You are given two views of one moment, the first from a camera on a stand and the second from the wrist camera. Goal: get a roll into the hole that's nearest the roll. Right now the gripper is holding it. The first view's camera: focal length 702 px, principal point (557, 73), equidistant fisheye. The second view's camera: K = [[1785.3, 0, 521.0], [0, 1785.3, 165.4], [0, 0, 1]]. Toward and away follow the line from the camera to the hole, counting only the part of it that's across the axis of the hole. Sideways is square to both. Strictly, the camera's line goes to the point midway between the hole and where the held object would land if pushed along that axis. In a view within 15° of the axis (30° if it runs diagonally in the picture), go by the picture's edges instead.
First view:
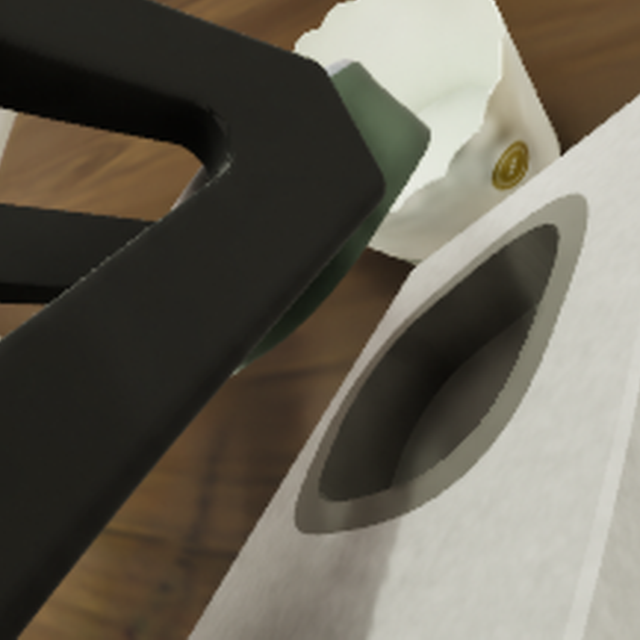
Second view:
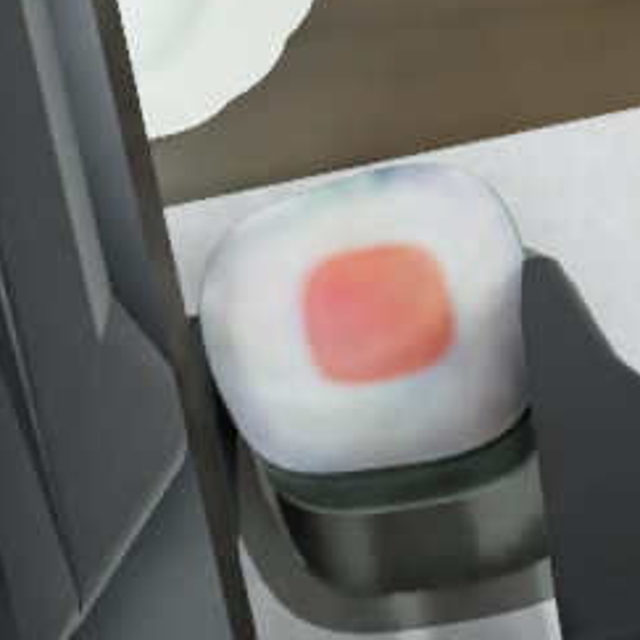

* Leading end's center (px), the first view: (323, 259)
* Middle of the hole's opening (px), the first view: (434, 363)
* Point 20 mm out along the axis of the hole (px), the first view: (296, 243)
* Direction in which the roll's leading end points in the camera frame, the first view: [0.69, 0.69, 0.20]
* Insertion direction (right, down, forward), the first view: [0.70, 0.70, 0.14]
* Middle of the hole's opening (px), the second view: (427, 431)
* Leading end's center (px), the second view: (394, 362)
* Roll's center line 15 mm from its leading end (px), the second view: (373, 306)
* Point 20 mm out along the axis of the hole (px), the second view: (396, 360)
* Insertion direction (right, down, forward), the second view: [0.12, 0.50, 0.86]
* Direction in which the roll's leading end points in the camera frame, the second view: [0.08, 0.47, 0.88]
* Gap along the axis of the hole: 16.7 mm
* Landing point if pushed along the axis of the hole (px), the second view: (420, 421)
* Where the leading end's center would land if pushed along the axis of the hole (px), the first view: (435, 356)
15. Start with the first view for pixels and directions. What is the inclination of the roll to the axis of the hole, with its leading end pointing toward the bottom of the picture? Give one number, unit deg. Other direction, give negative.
-1
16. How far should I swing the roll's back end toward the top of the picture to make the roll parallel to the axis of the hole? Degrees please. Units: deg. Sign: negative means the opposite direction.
1
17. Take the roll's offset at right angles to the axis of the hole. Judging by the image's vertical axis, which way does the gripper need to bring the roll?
Down
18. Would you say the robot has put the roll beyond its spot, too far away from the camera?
Yes
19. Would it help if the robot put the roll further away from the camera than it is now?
No
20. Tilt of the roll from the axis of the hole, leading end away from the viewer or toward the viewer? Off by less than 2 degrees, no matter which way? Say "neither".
Away
